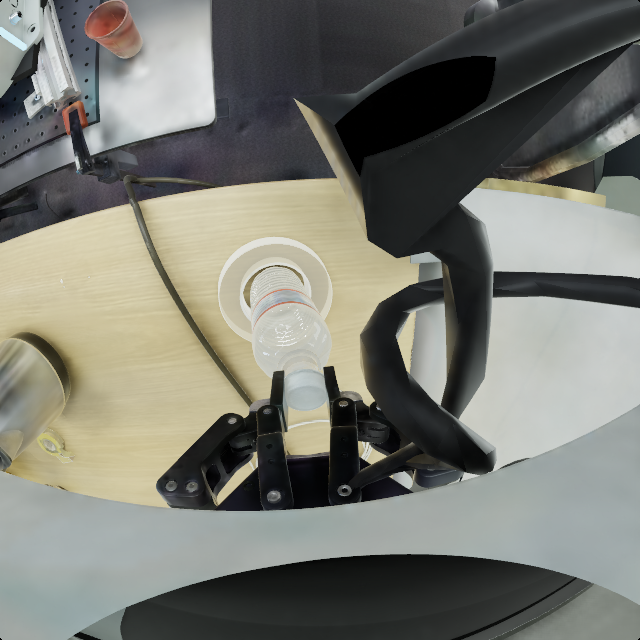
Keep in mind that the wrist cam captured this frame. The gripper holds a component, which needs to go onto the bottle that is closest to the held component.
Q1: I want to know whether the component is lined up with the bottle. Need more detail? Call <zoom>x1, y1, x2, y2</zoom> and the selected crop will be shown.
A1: <zoom>260, 330, 360, 430</zoom>
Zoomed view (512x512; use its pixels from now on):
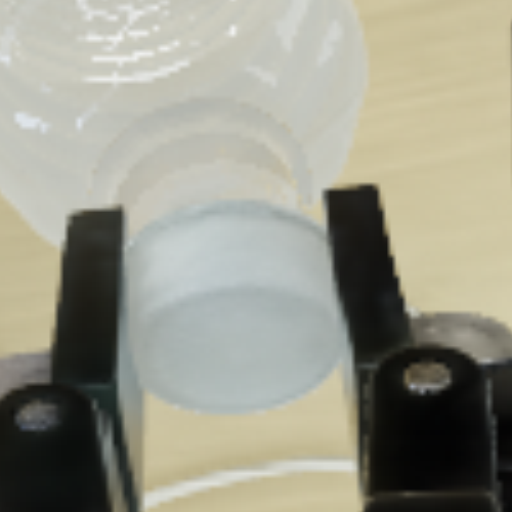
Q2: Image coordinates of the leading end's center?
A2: [229, 277]
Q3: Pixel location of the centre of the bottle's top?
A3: [215, 245]
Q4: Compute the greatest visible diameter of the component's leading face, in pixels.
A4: 234 px
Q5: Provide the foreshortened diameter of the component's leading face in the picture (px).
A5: 150 px
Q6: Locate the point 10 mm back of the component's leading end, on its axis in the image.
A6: [234, 341]
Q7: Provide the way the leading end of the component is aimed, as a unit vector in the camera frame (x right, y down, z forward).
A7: [-0.10, -0.62, 0.78]
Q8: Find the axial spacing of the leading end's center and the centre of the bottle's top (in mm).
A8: 10.5 mm
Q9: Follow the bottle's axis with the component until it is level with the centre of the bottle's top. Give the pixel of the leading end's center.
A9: [214, 231]
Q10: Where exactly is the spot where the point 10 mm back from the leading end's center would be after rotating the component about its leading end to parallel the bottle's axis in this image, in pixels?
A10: [244, 325]
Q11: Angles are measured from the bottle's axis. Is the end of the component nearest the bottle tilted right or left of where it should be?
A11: right
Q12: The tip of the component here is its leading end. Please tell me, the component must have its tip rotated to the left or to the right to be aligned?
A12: To the left.
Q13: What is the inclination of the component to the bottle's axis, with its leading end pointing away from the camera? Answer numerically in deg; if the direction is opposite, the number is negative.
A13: -13
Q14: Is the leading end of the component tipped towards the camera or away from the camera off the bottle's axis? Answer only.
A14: towards
